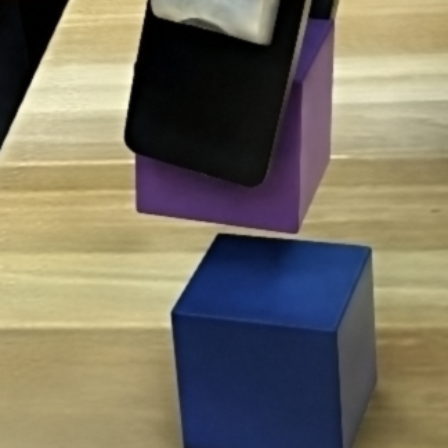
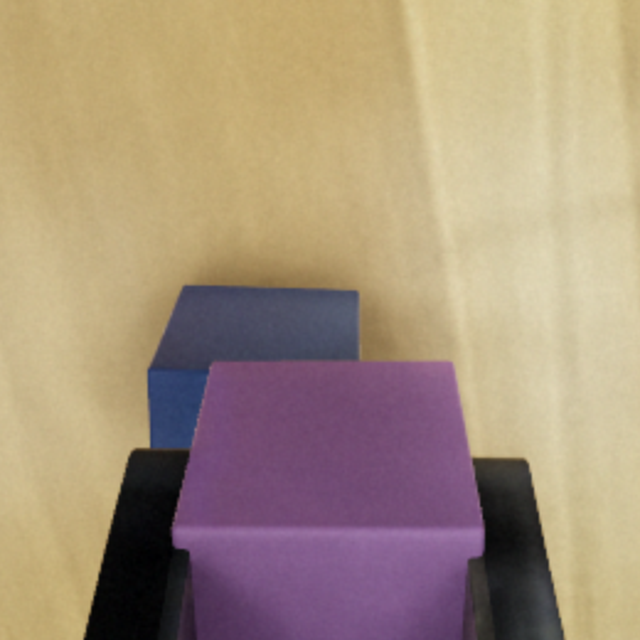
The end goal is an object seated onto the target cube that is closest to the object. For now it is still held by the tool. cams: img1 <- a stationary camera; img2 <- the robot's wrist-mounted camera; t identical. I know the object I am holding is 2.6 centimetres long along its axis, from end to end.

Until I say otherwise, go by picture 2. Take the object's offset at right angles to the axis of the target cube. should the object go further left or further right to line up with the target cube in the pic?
further left
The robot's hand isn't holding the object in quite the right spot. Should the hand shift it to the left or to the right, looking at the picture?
It should shift it to the left.
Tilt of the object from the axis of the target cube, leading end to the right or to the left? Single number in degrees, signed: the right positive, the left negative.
-1
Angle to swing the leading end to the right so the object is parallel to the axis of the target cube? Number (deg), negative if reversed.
+1
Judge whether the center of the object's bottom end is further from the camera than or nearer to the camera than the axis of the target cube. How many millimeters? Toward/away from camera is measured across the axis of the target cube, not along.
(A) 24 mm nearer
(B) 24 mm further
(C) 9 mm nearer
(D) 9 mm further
C
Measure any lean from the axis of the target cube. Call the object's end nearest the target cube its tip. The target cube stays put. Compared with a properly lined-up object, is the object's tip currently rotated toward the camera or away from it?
The tip is rotated 4° toward the camera.
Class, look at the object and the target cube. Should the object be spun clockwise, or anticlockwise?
clockwise
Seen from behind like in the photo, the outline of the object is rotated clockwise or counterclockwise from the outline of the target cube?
counterclockwise
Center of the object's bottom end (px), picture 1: (235, 187)
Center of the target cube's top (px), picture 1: (273, 277)
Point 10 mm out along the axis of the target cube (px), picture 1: (269, 220)
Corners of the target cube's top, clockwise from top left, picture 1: (216, 230), (373, 244), (336, 330), (167, 311)
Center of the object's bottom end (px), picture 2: (333, 457)
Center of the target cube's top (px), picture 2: (253, 466)
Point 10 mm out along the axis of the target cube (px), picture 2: (244, 517)
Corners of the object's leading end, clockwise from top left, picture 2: (210, 358), (454, 357), (446, 548), (224, 548)
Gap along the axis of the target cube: 10 mm
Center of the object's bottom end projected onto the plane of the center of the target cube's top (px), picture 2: (335, 410)
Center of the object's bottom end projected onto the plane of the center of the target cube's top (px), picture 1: (239, 241)
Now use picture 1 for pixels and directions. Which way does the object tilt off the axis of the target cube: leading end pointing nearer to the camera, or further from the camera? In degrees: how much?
Further, 1°
